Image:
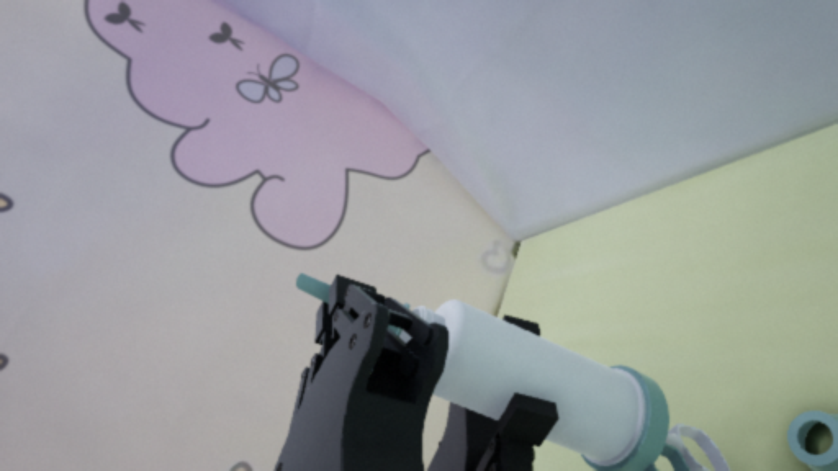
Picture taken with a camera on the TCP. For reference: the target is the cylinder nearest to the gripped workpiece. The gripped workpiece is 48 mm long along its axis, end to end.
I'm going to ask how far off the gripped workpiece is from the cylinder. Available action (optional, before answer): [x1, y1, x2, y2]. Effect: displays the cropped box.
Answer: [250, 220, 470, 440]
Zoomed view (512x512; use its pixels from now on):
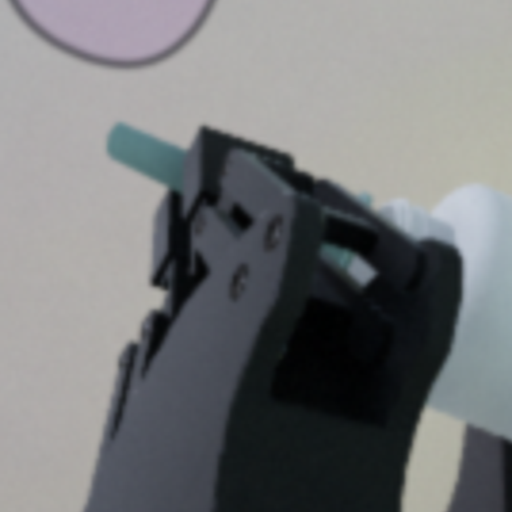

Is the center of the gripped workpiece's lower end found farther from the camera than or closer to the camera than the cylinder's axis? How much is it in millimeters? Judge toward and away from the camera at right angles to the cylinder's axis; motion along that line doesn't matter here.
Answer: Unclear from this view: probably between 4.0 mm closer and 8.0 mm farther. A closer look or another angle would help.

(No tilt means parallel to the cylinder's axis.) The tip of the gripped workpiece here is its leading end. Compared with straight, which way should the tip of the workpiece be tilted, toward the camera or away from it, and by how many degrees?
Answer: Away from the camera, 3°

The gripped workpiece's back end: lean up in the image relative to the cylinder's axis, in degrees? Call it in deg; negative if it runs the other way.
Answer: +1

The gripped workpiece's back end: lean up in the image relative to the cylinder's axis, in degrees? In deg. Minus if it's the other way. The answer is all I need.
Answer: +1

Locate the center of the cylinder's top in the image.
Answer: (368,256)

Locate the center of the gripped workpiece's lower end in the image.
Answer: (346,246)

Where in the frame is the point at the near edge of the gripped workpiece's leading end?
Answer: (356,251)

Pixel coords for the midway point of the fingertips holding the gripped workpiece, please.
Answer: (224,175)

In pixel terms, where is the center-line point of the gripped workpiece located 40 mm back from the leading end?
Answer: (149,156)

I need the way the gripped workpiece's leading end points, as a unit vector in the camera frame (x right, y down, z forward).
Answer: [0.89, 0.44, 0.15]

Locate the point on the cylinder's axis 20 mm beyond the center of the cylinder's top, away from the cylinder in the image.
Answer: (272,214)

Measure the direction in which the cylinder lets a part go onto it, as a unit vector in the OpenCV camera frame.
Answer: [0.88, 0.43, 0.21]

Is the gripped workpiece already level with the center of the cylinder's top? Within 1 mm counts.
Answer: no

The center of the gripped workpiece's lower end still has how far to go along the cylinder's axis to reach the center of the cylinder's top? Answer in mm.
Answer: 4.7 mm

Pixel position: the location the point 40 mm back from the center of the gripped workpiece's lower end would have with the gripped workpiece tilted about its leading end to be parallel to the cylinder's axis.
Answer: (148,160)

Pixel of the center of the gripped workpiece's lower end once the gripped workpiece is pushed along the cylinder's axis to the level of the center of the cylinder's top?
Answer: (368,256)

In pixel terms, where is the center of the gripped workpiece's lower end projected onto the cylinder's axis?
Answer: (346,247)

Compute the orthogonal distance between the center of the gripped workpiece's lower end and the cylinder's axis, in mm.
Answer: 0.1 mm
